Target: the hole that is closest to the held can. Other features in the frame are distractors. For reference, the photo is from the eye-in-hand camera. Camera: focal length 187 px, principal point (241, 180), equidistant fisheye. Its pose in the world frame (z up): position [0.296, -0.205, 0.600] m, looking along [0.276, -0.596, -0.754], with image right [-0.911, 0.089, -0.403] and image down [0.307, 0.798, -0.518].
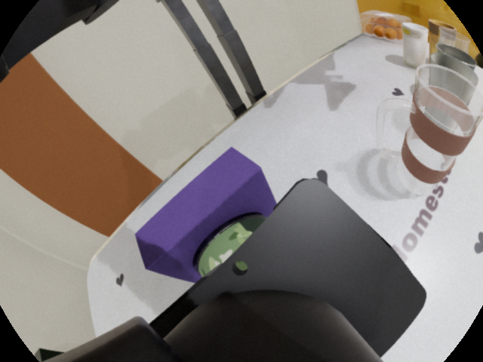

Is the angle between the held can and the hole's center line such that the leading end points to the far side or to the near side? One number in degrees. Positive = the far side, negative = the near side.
3

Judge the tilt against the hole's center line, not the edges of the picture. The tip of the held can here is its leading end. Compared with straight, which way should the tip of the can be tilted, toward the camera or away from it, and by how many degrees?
Toward the camera, 3°

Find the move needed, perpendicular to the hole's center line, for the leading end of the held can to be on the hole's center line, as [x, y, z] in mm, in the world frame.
[0.8, 0.5, 0.6]

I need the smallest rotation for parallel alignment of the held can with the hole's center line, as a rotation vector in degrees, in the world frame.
[-3, -2, -1]

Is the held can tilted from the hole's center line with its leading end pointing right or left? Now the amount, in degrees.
0°

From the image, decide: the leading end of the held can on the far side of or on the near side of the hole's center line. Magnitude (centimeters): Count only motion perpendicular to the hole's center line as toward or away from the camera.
far side, 0.04 cm

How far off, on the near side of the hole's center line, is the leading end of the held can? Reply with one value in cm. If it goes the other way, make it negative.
-0.04
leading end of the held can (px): (236, 249)
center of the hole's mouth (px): (232, 247)
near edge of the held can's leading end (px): (220, 228)
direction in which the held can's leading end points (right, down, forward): [-0.56, -0.46, 0.69]
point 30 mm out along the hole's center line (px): (254, 273)
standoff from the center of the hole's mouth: 0.42 cm
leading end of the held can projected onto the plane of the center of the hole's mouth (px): (234, 246)
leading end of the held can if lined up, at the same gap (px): (235, 250)
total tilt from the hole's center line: 3°
